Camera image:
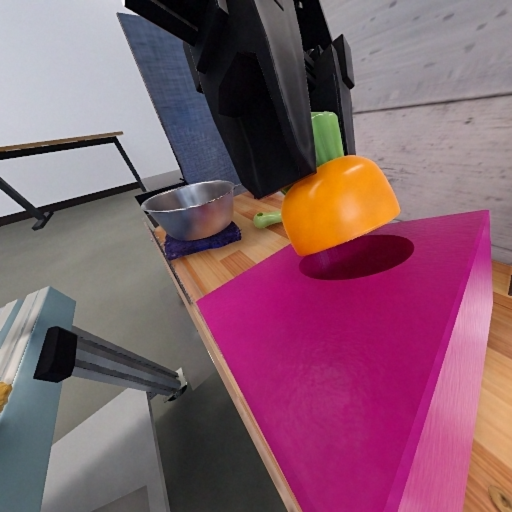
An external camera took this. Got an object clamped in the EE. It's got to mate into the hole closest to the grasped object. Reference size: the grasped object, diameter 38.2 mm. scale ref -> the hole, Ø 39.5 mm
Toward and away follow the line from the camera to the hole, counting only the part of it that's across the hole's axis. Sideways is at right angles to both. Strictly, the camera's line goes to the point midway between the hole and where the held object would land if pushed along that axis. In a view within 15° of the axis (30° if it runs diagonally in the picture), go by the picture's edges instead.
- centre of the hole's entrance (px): [346, 254]
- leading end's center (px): [342, 237]
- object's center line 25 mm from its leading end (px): [314, 181]
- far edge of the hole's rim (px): [342, 239]
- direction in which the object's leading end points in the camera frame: [0.44, 0.90, -0.02]
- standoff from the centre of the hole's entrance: 7.3 mm
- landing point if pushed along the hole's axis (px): [346, 253]
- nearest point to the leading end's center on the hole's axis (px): [341, 237]
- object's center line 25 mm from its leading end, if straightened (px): [324, 173]
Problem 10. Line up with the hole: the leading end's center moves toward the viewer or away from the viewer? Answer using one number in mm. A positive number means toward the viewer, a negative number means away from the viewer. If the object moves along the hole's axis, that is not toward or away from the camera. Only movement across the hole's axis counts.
0.8
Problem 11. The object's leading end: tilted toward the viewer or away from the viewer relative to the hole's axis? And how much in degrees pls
toward, 10.9°
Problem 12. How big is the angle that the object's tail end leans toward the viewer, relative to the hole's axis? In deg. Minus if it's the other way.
-10.9
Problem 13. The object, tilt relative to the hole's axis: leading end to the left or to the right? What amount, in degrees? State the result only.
right, 9.3°
